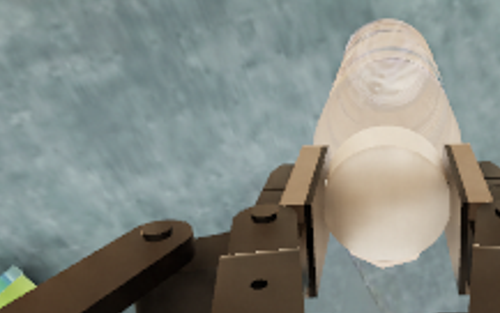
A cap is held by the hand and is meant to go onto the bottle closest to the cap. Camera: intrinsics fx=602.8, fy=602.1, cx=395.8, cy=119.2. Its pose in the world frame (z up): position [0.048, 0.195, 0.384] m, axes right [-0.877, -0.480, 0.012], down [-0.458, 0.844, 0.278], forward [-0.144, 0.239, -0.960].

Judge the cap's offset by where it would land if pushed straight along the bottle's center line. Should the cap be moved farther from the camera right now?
Yes
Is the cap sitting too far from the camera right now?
No
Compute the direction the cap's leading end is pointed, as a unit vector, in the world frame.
[0.03, -0.05, -1.00]
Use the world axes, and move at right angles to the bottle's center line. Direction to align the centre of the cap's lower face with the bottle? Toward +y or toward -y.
+y
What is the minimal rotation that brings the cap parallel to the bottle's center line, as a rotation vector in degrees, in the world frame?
[3, 2, 0]
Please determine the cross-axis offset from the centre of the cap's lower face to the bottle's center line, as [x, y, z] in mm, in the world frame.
[-6.7, 12.1, 0.0]
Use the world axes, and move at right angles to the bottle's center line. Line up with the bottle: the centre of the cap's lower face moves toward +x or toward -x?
-x
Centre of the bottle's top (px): (387, 226)
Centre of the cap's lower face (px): (386, 181)
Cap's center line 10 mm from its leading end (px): (386, 199)
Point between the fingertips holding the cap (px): (386, 189)
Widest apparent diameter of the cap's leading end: 119 px
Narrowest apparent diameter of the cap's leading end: 107 px
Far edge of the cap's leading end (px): (386, 233)
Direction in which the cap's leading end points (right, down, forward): [-0.01, -0.33, 0.94]
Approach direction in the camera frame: [-0.01, -0.28, 0.96]
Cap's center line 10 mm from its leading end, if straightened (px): (386, 197)
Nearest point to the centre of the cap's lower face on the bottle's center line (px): (387, 230)
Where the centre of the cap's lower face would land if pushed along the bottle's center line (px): (386, 178)
